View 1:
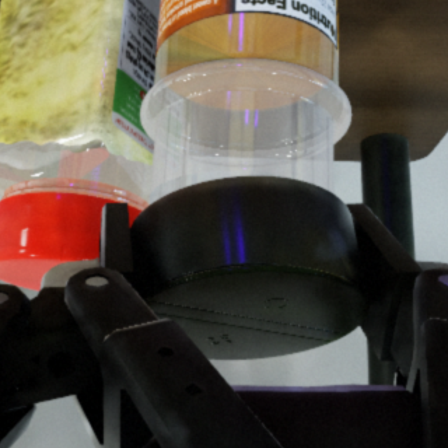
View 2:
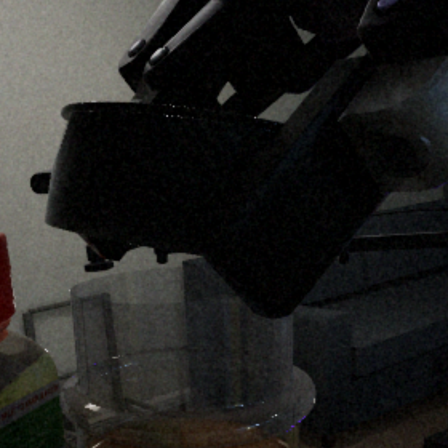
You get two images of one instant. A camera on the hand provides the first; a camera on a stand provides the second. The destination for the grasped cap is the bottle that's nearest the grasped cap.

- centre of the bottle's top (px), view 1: (242, 131)
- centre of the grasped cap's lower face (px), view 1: (237, 237)
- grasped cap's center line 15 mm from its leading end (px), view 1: (243, 292)
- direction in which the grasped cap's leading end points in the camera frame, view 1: [0.00, -0.85, 0.52]
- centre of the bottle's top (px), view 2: (182, 375)
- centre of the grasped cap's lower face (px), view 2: (174, 242)
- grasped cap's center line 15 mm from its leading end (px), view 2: (188, 168)
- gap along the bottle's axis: 29.0 mm
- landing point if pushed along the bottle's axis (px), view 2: (179, 375)
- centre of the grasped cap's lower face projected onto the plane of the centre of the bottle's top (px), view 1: (241, 132)

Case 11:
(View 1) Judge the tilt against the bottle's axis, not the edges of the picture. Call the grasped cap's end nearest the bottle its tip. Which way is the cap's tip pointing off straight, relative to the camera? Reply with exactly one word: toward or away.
away

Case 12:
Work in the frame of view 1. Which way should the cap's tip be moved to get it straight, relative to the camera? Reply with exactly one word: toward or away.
toward

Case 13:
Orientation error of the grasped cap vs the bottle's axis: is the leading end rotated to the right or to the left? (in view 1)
left

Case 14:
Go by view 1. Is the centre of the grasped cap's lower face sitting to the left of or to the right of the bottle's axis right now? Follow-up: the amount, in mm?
0.4 mm left
